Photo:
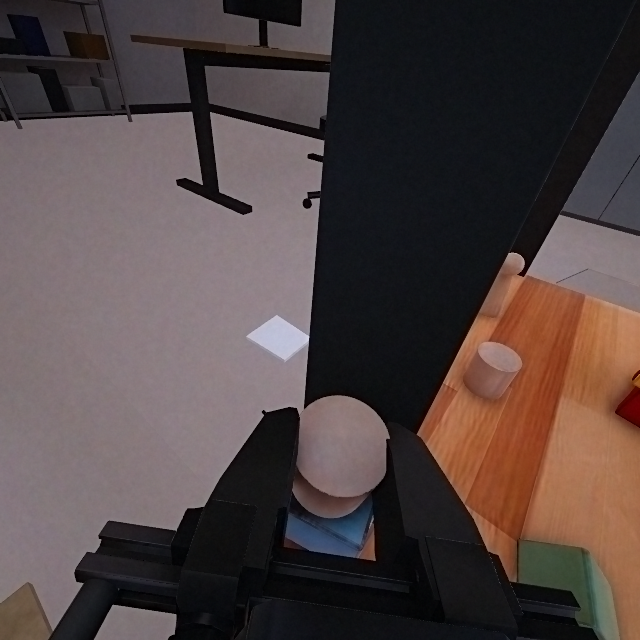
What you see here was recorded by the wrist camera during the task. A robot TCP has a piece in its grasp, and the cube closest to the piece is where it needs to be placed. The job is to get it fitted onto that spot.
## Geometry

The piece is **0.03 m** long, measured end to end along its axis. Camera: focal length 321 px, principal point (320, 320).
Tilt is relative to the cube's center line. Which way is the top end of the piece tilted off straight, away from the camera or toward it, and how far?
Toward the camera, 9 degrees
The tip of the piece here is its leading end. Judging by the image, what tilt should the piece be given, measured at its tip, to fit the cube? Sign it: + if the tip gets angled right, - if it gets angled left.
4°
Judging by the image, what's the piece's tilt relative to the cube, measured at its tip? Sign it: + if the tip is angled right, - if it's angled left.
-4°
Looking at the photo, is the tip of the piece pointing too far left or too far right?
It's pointing too far left.
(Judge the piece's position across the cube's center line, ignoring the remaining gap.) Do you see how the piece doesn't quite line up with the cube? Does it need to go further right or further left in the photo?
It needs to go further right.
